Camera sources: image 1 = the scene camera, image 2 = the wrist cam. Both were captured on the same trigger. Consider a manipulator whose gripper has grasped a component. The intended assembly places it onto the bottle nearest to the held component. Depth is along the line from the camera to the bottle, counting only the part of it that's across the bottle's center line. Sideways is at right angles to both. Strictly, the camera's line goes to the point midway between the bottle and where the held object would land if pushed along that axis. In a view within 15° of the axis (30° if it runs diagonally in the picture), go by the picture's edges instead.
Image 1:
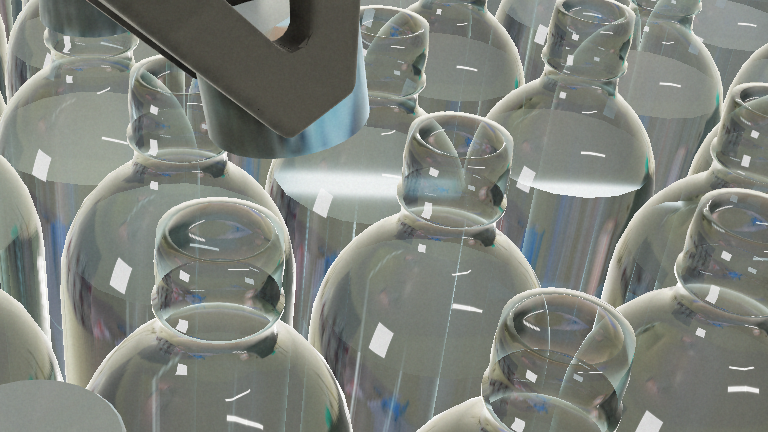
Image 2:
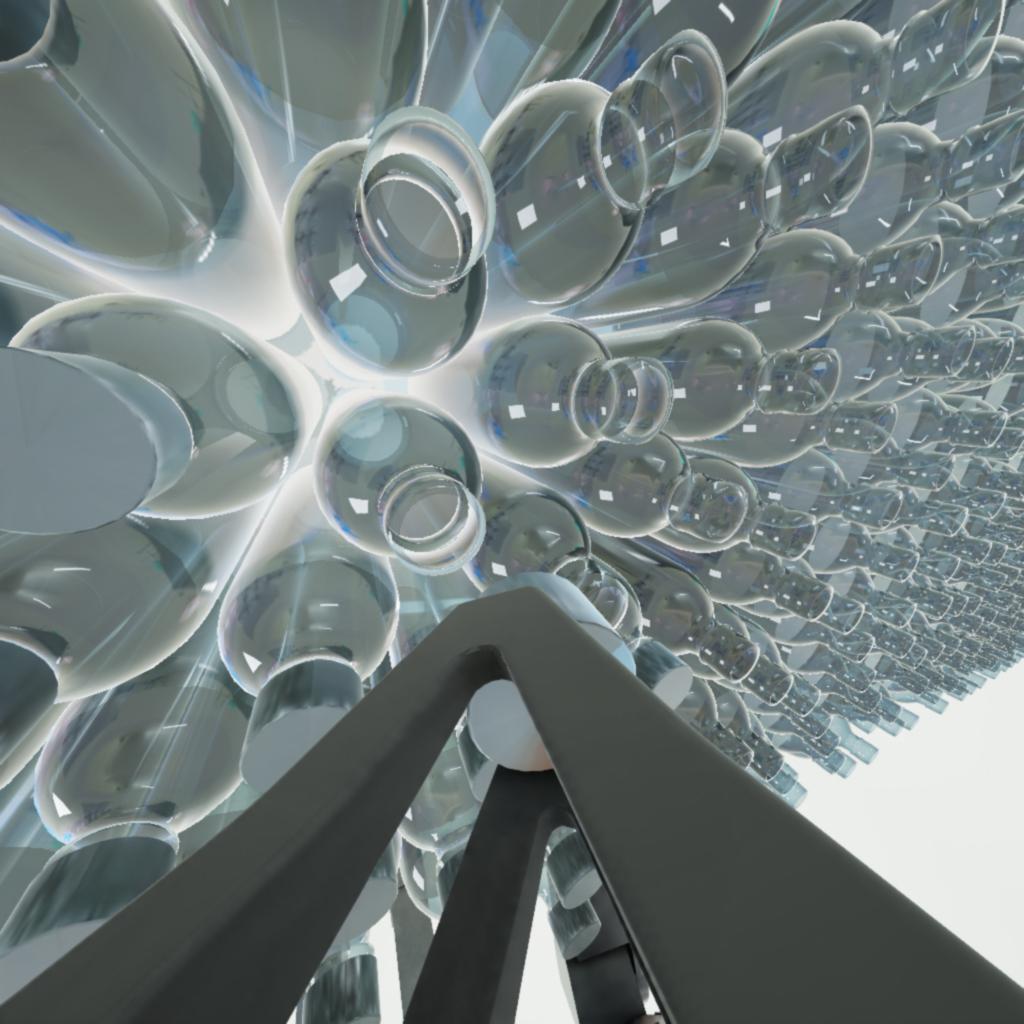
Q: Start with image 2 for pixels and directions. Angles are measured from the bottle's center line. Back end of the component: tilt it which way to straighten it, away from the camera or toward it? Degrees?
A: Away from the camera, 8°
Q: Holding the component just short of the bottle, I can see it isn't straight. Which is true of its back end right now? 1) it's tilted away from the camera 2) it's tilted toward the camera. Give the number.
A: 2
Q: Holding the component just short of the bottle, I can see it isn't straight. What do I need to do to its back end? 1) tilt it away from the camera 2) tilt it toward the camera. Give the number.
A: 1
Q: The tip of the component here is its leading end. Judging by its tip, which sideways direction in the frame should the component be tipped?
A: Left
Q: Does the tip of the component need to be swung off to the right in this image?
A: No.
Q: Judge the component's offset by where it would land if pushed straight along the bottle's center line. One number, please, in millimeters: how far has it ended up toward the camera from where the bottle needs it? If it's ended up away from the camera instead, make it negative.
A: -14.8 mm
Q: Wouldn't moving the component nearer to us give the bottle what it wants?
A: Yes
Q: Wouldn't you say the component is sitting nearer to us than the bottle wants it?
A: No
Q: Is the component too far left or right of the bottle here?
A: right
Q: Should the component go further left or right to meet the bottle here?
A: left
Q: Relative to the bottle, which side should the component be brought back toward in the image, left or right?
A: Left
